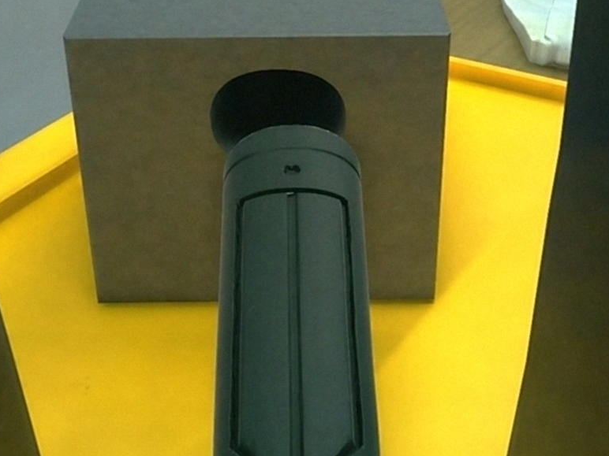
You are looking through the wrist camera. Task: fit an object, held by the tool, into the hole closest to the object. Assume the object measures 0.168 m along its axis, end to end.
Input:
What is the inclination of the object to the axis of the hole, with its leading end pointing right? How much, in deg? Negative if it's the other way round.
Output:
-0.7

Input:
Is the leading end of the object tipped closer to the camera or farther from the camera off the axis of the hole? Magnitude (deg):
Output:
7.3 degrees closer

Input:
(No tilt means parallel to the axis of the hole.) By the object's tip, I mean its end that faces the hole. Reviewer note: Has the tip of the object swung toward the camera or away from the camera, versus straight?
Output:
The tip has swung 7.3° toward the camera.

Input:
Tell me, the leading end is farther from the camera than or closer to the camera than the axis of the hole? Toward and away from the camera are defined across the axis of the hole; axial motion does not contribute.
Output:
closer

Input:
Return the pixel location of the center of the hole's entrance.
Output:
(278, 119)

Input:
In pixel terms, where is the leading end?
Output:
(292, 163)

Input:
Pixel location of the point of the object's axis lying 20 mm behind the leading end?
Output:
(292, 259)

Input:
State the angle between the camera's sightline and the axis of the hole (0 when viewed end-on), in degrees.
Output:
26.7

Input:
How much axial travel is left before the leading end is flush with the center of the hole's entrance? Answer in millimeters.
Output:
21.5 mm

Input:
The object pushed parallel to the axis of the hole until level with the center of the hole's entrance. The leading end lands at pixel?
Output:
(293, 96)

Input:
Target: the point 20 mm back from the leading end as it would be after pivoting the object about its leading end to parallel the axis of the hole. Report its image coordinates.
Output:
(291, 243)

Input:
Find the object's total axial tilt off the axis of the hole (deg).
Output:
7.3
